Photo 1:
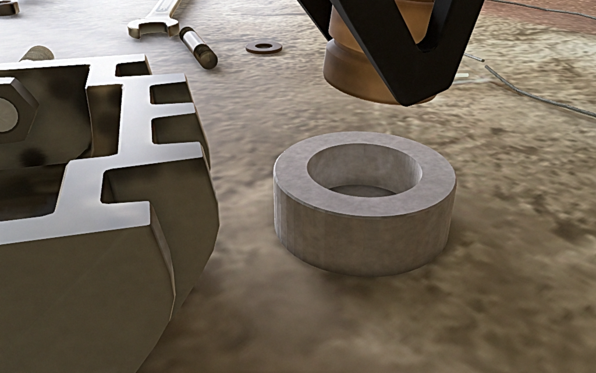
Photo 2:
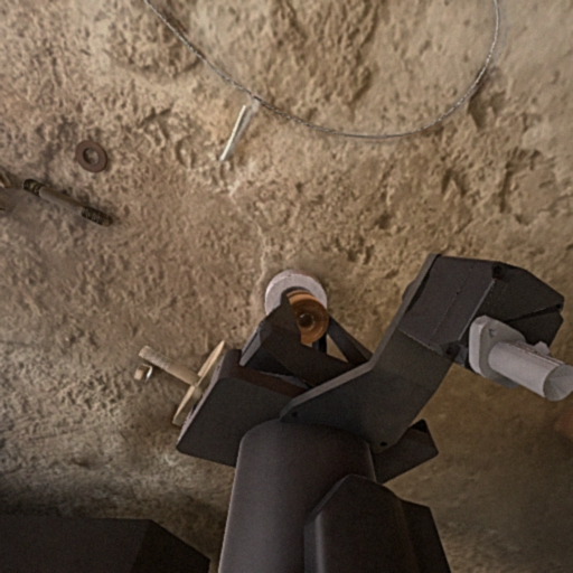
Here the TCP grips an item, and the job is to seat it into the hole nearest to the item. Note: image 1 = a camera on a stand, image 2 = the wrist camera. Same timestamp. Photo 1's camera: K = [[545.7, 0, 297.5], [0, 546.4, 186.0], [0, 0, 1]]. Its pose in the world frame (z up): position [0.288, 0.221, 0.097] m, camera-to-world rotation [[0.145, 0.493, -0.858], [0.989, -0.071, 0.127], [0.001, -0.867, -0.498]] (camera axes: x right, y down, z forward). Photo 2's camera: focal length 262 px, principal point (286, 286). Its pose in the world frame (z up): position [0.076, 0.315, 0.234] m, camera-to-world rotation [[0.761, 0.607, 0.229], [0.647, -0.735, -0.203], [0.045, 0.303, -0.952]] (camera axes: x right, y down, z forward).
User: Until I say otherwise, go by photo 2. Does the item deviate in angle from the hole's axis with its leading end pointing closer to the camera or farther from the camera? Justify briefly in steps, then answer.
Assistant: Leading end at (298, 310)
20 mm back along its center line: (303, 319)
If it were straight, that would be at (301, 321)
The difference has a component of 1.3 px closer to the camera
At about 1.28 px/mm, that's 1.3 / 1.28 = 1.0 mm
Its back end leans asin(1.0 / 20) = 3° that way, so its leading end points farther from the camera
So: Farther
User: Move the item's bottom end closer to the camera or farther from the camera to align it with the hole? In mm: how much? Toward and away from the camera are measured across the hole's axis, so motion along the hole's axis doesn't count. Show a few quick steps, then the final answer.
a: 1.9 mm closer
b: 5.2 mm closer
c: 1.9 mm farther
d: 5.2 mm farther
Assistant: Photo 2: leading end at (298, 310), hole at (296, 304)
Photo 1: leading end at (379, 84), hole at (363, 167)
Let g be the gap along the axis, d the offset away from photo 2's camera, and s the offset to the right in photo 2
s ≈ 0.9 mm
In photo 2 it looks 4.6 mm out along the axis: 0.38 g + 0.93 d = 4.6
In photo 1 it looks 24.2 mm out along the axis: 0.89 g - 0.43 d - 0.17 s = 24.2
Solving: g = 24.8 mm, d = -5.2 mm
So: d
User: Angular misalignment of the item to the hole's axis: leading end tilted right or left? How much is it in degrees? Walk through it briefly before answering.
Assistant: Leading end at (298, 310)
20 mm back along its center line: (303, 319)
If it were straight, that would be at (301, 321)
The difference has a component of 3.2 px right
At about 1.41 px/mm, that's 3.2 / 1.41 = 2.3 mm
Its back end leans asin(2.3 / 20) = 7° that way, so its leading end points left
So: Left, 7°
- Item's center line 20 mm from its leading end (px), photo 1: (394, 13)
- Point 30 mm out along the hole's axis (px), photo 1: (370, 71)
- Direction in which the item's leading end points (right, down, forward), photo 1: [-0.13, 0.86, 0.50]
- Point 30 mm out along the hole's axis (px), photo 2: (299, 319)
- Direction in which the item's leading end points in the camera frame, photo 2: [-0.14, -0.23, 0.96]
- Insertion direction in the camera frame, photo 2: [-0.04, -0.30, 0.95]
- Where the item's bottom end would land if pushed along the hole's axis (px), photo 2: (296, 299)
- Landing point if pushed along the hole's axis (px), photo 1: (373, 161)
